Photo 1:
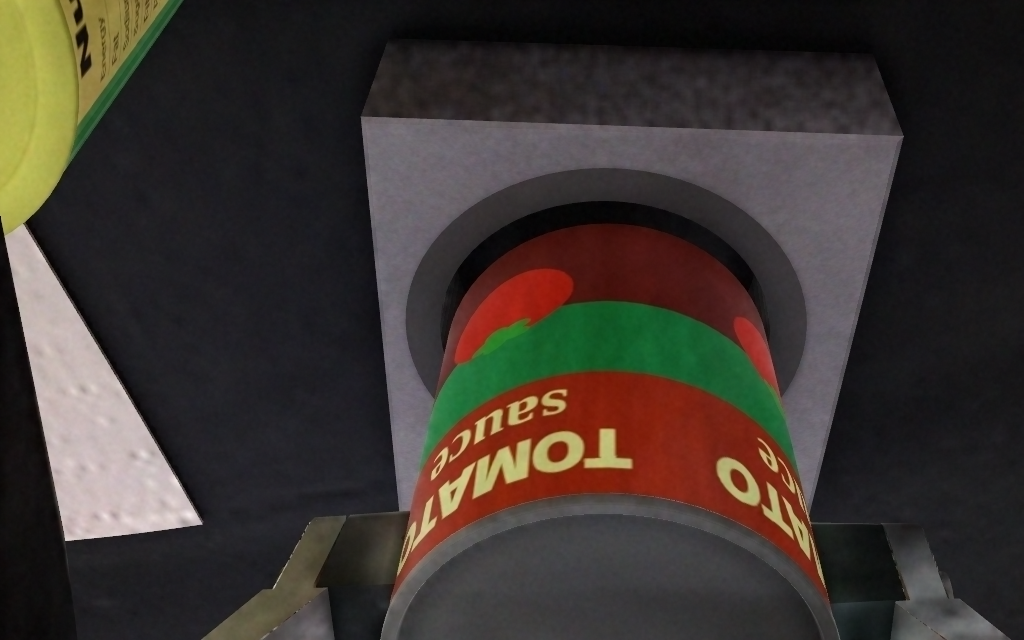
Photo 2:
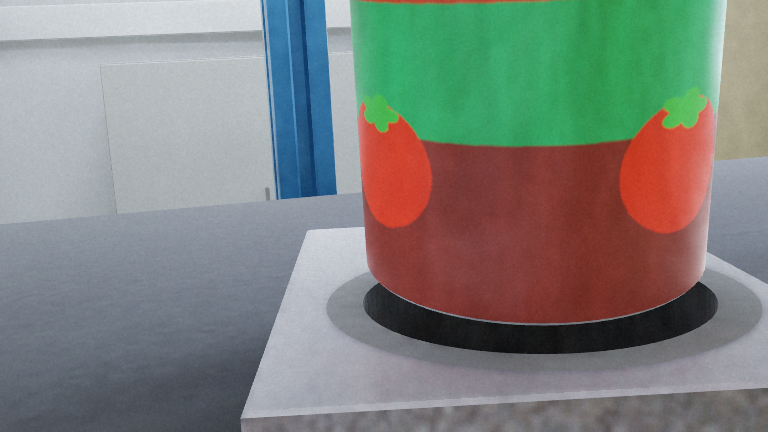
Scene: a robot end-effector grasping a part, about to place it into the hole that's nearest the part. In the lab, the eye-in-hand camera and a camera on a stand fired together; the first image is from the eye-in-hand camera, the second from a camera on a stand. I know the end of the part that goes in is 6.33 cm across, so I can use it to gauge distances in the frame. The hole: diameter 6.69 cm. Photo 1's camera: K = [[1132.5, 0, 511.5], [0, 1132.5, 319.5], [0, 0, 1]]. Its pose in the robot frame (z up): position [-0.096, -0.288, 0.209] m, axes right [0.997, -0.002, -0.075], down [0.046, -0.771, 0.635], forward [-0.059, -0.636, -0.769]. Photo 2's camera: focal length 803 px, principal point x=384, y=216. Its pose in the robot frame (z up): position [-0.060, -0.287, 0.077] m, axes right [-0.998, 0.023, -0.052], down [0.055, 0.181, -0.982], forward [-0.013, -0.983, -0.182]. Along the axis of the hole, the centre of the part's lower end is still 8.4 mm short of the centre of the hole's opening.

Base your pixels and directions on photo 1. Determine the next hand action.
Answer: Tilt the part's back end 9° to the far side, pivoting on its leading end. Then slide it straight in.

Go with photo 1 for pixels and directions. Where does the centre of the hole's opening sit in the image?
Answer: x=603, y=338

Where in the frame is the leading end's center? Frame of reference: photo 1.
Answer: x=605, y=366

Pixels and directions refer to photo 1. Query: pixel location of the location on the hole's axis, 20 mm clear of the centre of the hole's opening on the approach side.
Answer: x=601, y=406

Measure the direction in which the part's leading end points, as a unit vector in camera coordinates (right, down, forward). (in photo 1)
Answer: [0.07, -0.51, 0.86]

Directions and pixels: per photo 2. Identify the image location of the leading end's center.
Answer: x=529, y=251

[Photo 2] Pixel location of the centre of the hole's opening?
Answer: x=533, y=293

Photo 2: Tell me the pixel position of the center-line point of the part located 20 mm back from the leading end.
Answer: x=530, y=151

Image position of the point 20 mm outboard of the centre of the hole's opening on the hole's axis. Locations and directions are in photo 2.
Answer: x=531, y=192

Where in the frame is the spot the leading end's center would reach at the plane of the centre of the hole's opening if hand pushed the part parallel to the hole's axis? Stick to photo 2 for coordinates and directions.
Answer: x=530, y=293

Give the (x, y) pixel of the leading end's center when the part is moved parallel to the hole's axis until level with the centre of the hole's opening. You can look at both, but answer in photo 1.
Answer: x=605, y=338

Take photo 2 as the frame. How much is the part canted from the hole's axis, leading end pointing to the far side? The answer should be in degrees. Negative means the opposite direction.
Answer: 9

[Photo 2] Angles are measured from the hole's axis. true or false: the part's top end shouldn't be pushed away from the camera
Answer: false
